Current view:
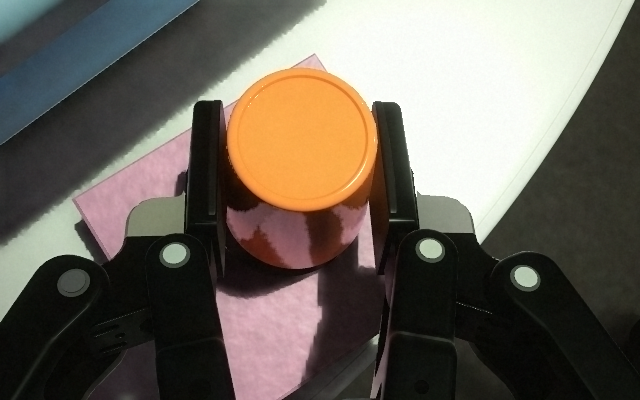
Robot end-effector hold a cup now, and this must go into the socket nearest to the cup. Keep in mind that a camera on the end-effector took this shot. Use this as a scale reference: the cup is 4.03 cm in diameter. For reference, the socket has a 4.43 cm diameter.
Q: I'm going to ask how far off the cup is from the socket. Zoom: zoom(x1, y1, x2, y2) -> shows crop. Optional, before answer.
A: zoom(180, 70, 450, 340)
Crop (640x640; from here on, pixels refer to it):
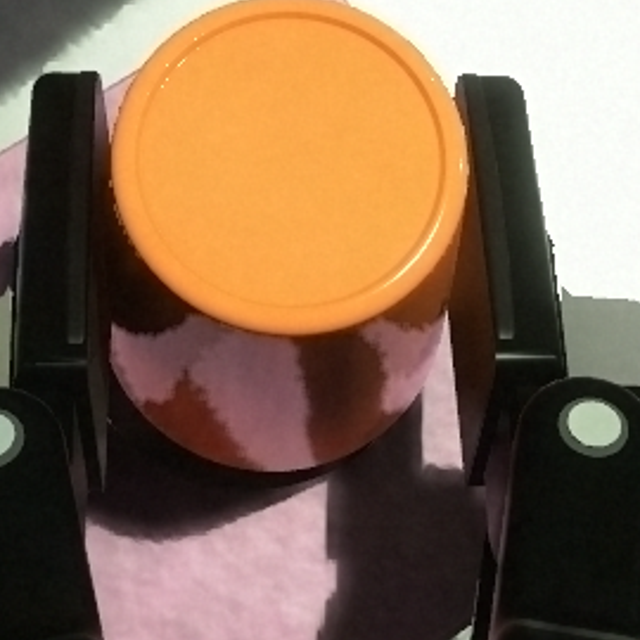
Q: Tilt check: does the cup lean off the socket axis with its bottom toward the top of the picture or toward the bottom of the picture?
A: Down
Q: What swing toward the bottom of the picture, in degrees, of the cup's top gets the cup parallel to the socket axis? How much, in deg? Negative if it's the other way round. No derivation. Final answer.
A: 4
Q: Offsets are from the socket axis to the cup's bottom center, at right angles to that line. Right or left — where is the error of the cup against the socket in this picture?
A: Right
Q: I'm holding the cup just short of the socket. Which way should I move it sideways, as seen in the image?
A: Left.
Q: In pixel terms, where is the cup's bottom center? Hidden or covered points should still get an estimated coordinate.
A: [272, 300]
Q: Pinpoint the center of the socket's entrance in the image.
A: [252, 306]
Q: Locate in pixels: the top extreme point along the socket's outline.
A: [253, 129]
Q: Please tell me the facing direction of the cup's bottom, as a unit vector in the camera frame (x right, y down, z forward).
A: [-0.07, 0.22, 0.97]
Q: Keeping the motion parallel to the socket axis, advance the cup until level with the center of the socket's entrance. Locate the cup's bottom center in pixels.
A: [271, 309]
